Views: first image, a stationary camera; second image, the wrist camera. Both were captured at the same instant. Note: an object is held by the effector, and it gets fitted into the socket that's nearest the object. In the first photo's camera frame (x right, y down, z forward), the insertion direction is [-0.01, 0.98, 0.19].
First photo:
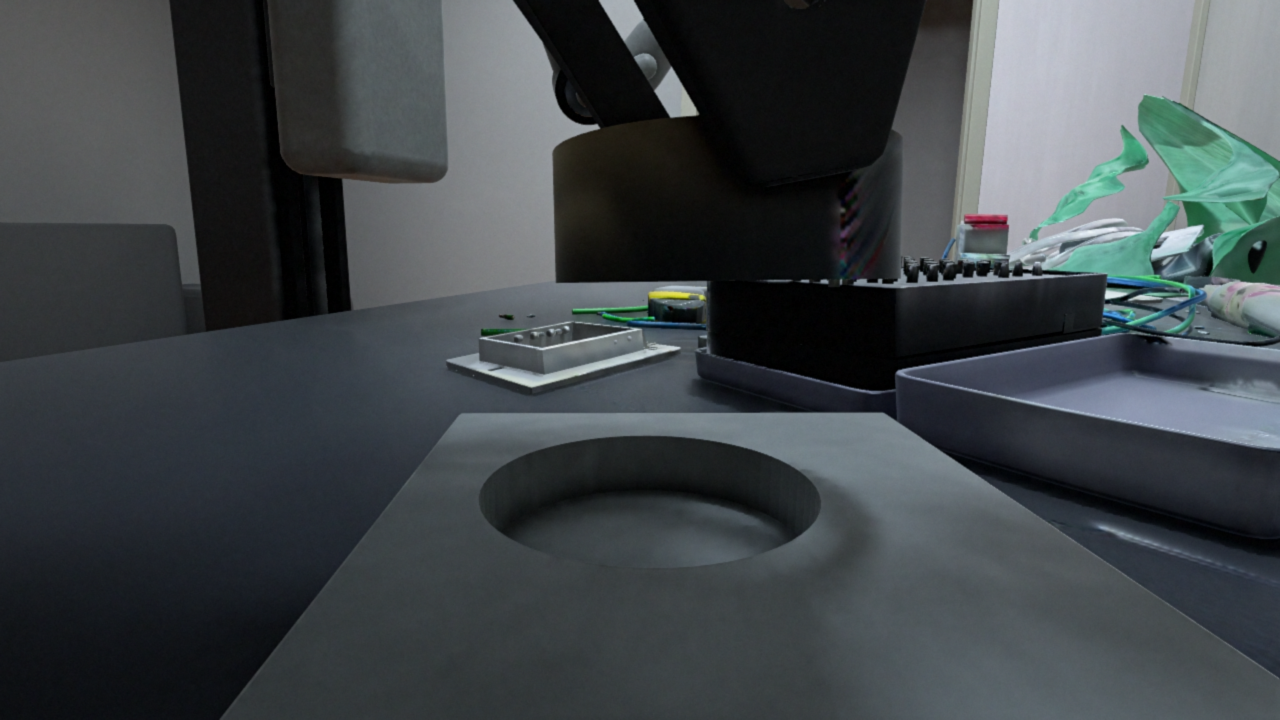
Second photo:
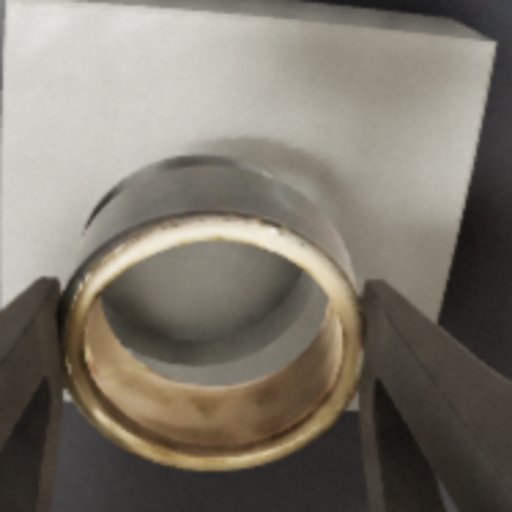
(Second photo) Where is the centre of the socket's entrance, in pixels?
(199, 267)
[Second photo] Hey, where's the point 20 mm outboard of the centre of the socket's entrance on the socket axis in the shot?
(207, 319)
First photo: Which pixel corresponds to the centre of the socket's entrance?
(650, 485)
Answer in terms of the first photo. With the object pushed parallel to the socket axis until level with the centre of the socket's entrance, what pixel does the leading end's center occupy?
(717, 483)
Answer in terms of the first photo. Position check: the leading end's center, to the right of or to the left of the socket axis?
Right
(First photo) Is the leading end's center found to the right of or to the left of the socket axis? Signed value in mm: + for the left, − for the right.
-9.5
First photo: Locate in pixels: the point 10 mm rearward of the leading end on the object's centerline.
(724, 205)
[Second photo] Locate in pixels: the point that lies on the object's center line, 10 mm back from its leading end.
(212, 329)
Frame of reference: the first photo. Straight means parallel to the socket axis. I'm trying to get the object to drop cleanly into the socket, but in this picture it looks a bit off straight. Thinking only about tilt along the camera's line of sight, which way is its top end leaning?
Away from the camera
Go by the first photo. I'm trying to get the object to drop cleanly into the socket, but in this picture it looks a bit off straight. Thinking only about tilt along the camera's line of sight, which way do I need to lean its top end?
Toward the camera
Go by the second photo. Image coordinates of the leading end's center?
(212, 296)
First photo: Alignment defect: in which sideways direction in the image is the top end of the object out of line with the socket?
Left
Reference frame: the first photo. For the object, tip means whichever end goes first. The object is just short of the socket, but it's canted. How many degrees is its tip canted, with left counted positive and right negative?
-2°
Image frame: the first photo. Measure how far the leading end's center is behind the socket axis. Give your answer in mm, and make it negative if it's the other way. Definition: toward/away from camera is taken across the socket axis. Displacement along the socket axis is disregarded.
1.9
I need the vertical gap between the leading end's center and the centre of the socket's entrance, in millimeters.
28.7
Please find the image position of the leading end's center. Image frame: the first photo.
(724, 280)
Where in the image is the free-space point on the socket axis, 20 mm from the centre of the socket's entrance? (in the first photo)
(652, 345)
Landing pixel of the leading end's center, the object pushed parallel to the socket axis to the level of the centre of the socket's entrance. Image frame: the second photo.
(200, 222)
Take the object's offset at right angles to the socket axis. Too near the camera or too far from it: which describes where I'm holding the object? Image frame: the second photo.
Too near the camera.
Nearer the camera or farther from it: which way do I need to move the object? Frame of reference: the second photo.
Farther from it.
